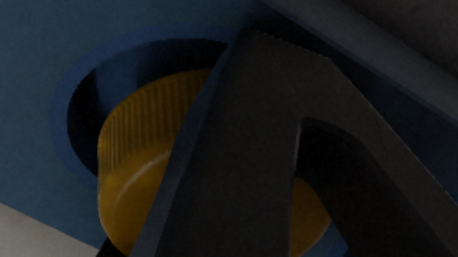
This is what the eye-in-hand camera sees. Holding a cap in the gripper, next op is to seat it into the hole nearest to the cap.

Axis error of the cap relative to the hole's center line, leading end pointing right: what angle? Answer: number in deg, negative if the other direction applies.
-2
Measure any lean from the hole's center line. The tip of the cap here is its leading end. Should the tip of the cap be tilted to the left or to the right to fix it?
The tip should be tilted to the right.
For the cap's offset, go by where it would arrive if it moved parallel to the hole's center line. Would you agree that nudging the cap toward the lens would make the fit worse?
No
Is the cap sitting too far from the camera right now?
Yes
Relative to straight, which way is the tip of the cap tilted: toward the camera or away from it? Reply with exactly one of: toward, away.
toward
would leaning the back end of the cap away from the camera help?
no
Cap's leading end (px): [210, 148]
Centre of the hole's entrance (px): [185, 128]
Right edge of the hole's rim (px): [305, 126]
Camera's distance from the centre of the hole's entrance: 11.1 cm
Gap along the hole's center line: 1.2 mm
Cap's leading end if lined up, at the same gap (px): [185, 135]
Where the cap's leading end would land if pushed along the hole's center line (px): [210, 141]
